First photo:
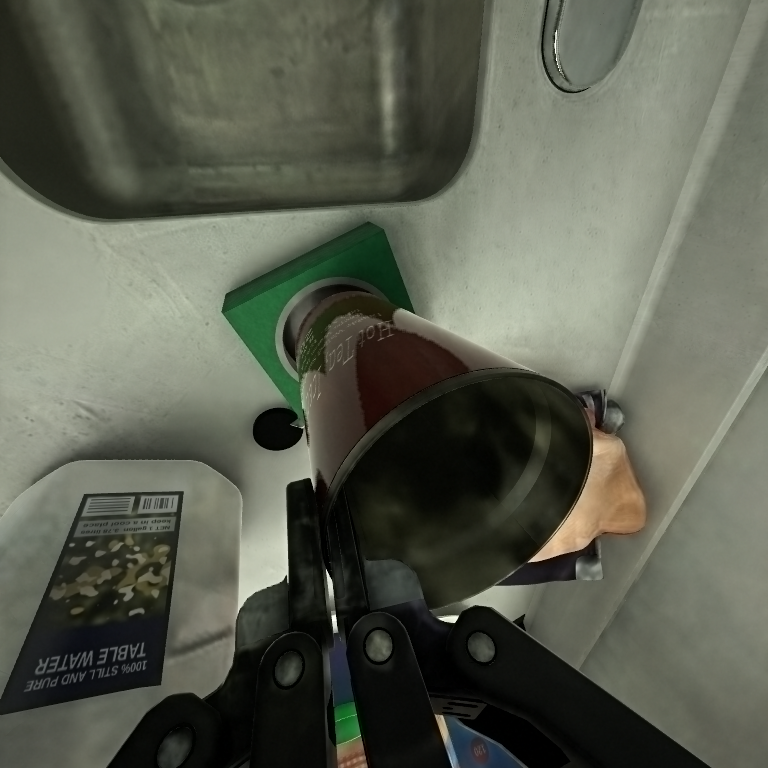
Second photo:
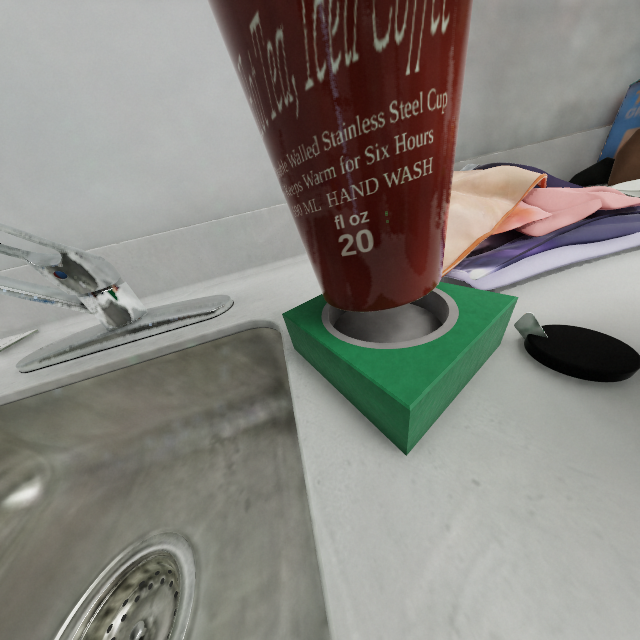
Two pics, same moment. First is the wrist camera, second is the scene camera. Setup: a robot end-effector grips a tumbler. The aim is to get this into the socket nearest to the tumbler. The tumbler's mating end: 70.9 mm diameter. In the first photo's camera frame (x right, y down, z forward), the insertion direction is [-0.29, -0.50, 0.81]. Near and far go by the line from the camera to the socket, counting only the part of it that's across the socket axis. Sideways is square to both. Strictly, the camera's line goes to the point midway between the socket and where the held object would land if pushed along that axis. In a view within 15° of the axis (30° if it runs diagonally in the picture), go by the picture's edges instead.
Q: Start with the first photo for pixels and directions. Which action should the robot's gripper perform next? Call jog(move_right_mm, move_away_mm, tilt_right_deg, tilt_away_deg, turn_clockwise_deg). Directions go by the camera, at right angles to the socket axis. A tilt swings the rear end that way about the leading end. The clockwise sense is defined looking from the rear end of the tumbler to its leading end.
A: jog(-4.5, -0.3, -4, 4, 0)
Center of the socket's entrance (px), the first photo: (340, 339)
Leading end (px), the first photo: (351, 346)
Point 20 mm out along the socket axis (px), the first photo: (346, 352)
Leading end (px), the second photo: (376, 283)
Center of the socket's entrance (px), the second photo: (382, 306)
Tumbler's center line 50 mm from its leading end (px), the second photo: (363, 192)
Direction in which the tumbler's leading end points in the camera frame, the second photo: [0.28, 0.81, 0.51]
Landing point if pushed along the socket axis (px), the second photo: (377, 303)
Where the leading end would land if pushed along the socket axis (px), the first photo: (346, 336)

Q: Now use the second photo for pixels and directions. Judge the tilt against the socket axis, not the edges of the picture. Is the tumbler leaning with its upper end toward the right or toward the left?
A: Its upper end is leaning toward the left.

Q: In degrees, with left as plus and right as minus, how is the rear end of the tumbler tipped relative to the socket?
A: +5°

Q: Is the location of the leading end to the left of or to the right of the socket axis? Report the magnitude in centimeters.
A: Left, 0.3 cm

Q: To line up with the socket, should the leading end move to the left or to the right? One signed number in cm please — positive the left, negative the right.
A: -0.3
